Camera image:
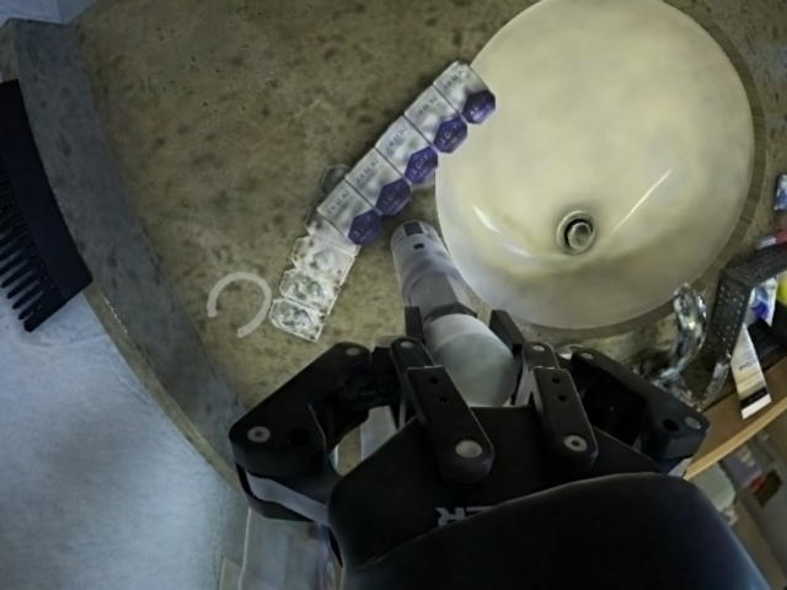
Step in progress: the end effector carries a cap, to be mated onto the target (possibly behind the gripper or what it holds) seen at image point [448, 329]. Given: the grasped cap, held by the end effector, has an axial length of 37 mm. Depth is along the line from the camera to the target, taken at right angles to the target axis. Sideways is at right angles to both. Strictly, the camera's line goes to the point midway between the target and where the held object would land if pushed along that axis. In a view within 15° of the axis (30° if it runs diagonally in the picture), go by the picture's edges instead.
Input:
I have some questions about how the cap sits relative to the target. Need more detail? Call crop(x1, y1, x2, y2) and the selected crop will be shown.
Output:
crop(360, 230, 590, 460)
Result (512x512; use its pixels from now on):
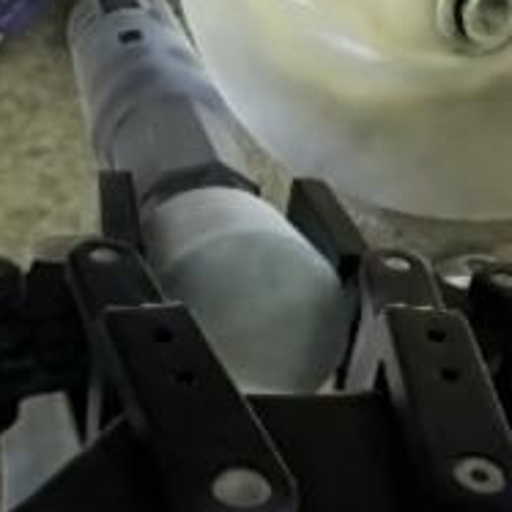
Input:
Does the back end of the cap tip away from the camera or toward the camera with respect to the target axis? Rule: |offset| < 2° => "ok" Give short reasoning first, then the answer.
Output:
Leading end at (212, 268)
30 mm back along its center line: (239, 320)
If it were straight, that would be at (250, 372)
The difference has a component of 43.9 px toward the camera
At about 4.06 px/mm, that's 43.9 / 4.06 = 10.8 mm
Its back end leans asin(10.8 / 30) = 21° that way, so its leading end points away from the camera
Final answer: toward
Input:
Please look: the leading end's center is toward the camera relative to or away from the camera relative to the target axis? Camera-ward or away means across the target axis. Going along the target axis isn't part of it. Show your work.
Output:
Leading end at (212, 268), target at (197, 221)
Gap along the axis ≈ 13.8 mm
Pushed straight on, it lands at (198, 230)
Its miss has a component of 8.3 px away from the camera
Scale that way ≈ 3.73 px/mm
Offset = 8.3 / 3.73 = 2.2 mm
Final answer: away
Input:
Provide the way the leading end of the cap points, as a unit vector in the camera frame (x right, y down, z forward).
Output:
[0.01, -0.14, 0.99]
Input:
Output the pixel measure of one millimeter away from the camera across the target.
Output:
3.8
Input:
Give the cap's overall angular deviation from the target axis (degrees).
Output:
21
